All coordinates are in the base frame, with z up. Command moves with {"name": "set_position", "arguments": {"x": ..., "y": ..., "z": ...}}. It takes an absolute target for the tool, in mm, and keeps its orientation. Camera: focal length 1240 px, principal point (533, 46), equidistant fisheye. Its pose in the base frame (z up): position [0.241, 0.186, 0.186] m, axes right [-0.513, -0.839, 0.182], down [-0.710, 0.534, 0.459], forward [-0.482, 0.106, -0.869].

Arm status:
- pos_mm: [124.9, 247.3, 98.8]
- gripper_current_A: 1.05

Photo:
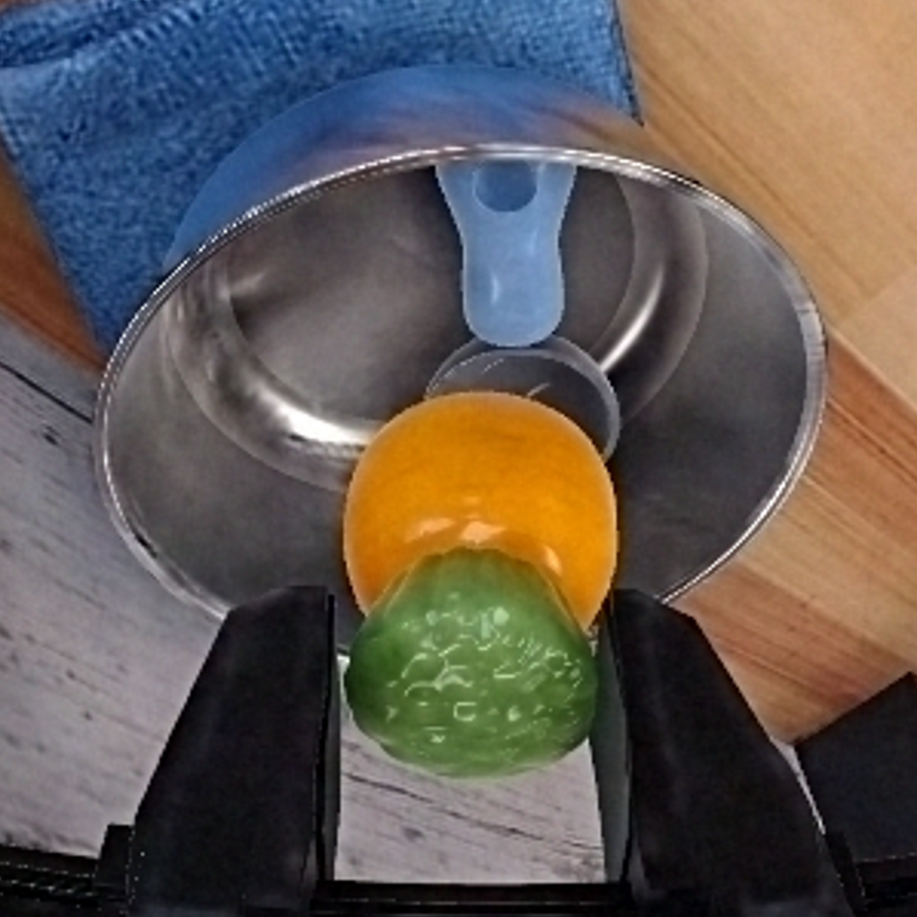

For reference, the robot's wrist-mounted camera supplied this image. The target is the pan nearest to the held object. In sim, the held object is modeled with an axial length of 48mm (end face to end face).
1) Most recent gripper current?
1.05 A
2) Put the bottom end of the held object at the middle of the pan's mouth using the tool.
{"name": "set_position", "arguments": {"x": 124.0, "y": 247.8, "z": 92.9}}
